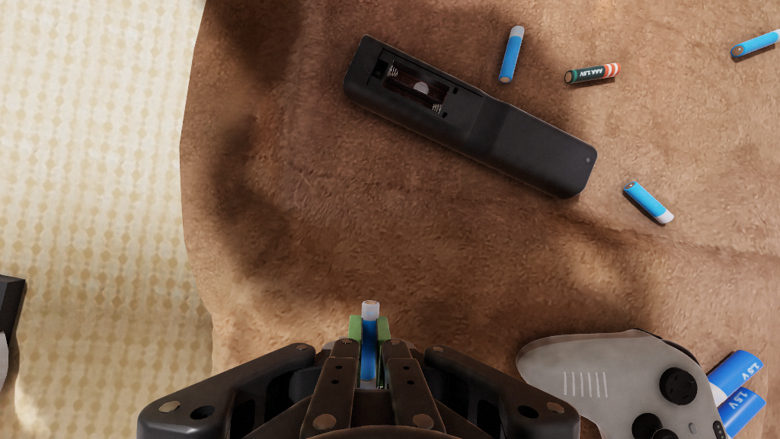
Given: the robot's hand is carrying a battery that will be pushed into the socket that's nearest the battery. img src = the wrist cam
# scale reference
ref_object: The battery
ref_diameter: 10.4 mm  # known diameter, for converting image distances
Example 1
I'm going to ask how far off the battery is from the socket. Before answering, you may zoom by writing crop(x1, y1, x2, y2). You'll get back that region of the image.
crop(320, 310, 420, 410)
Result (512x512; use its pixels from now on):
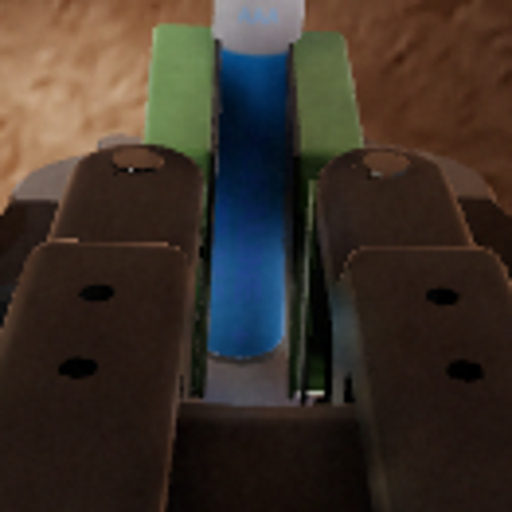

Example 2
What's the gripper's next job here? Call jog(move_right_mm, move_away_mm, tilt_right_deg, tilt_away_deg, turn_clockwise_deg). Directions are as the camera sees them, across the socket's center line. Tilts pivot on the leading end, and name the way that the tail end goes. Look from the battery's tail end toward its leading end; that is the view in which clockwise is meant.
jog(0.0, 3.1, 1, 0, 0)

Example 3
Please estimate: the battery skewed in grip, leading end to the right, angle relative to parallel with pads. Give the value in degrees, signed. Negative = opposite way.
0
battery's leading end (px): (238, 344)
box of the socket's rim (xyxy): [191, 314, 286, 365]
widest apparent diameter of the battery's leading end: 88 px
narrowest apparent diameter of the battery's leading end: 47 px
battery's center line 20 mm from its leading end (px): (249, 171)
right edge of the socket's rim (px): (286, 341)
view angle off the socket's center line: 62 degrees
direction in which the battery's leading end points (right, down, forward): [-0.06, 1.00, -0.02]
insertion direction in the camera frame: [-0.08, 1.00, -0.01]
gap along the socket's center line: 1 mm
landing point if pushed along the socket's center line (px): (238, 353)
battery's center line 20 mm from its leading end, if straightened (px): (252, 171)
